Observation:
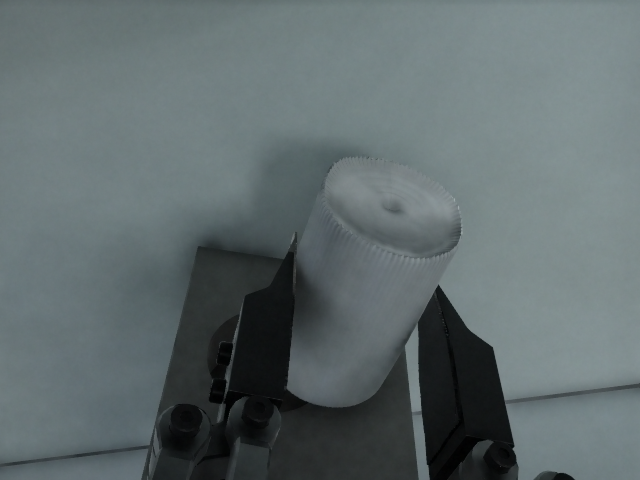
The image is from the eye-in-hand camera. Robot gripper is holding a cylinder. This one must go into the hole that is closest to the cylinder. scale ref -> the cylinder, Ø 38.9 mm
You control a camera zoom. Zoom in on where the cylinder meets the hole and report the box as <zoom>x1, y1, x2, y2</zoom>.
<zoom>160, 110, 530, 480</zoom>
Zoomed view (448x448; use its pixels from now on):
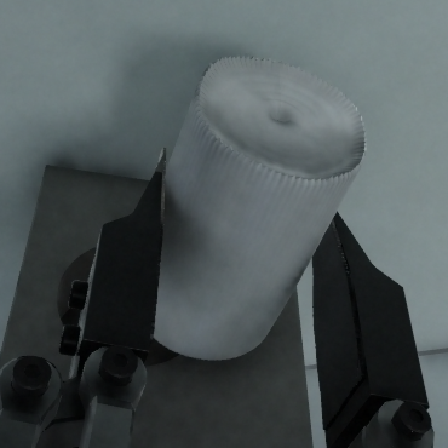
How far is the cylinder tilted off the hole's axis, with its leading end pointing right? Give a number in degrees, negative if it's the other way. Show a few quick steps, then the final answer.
Leading end at (200, 297)
50 mm back along its center line: (263, 157)
If it were straight, that would be at (247, 151)
The difference has a component of 17.1 px right
At about 4.79 px/mm, that's 17.1 / 4.79 = 3.6 mm
Its rear end leans asin(3.6 / 50) = 4° that way, so its leading end points left
So: -4
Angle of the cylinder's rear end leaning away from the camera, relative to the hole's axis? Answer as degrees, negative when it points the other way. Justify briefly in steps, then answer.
If it were straight, the cylinder would be seen about 39° from end-on
It's seen about 39° from end-on
Its rear end leans 39 - 39 = 0°
So: 0
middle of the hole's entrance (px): (132, 299)
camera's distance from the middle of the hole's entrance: 20.1 cm
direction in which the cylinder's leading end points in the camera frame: [-0.26, 0.71, 0.66]
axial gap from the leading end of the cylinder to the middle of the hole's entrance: 7.9 mm
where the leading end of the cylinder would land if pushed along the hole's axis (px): (194, 315)
